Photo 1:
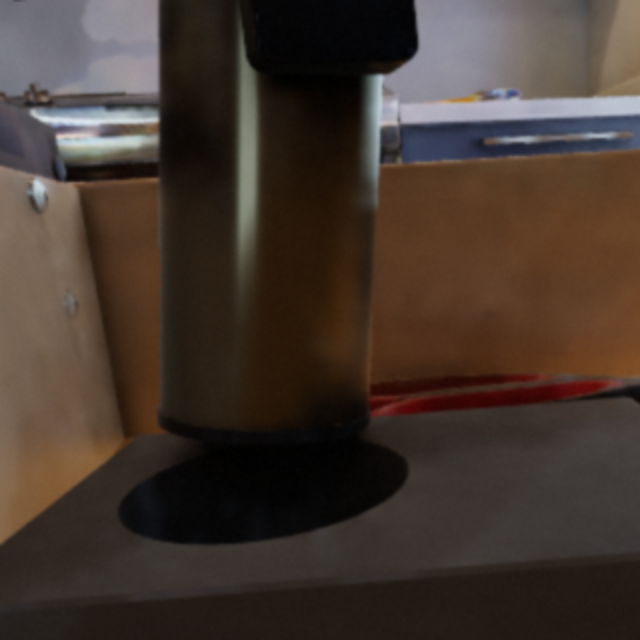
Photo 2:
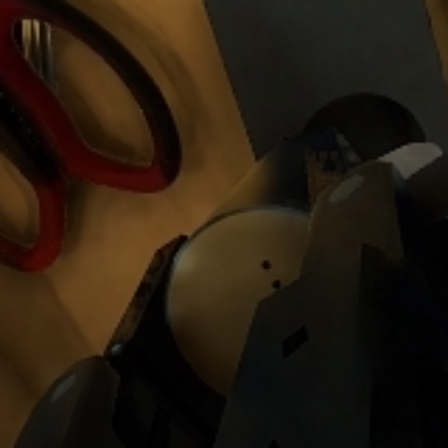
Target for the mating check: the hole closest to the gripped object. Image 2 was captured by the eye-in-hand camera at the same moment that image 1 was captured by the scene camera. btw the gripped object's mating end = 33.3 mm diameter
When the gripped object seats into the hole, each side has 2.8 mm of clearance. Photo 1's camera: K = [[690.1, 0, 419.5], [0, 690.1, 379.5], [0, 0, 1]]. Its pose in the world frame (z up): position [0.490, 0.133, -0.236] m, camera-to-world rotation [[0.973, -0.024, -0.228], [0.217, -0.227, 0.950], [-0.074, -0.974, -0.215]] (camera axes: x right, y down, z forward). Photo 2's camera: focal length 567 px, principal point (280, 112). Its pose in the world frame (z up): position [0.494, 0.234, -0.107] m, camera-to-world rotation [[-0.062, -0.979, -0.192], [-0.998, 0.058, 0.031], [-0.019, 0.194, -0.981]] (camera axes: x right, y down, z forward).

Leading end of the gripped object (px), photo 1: (266, 419)
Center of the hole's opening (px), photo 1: (269, 481)
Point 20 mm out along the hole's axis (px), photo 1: (250, 338)
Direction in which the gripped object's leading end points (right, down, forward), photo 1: [-0.05, 0.99, 0.15]
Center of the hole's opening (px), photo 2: (362, 158)
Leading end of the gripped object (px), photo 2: (309, 188)
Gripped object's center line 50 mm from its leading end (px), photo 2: (293, 244)
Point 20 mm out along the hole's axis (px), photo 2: (371, 179)
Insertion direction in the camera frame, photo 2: [0.02, -0.19, 0.98]
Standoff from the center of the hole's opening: 4 mm
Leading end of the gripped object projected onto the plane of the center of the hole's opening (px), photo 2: (309, 184)
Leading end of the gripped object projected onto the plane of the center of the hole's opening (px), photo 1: (270, 444)
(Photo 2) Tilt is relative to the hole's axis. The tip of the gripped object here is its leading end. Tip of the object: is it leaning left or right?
Right.
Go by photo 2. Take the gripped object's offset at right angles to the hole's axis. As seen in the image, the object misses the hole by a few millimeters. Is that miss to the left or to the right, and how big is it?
To the left, 17 mm
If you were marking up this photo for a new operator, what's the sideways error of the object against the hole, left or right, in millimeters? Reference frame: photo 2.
Left, 17 mm
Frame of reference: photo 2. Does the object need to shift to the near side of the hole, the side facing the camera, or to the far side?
near
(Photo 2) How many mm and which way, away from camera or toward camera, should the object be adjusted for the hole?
4 mm toward the camera.
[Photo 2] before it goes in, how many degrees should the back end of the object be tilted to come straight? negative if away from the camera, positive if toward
-7°
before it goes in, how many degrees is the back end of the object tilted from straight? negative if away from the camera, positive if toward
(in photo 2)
+7°
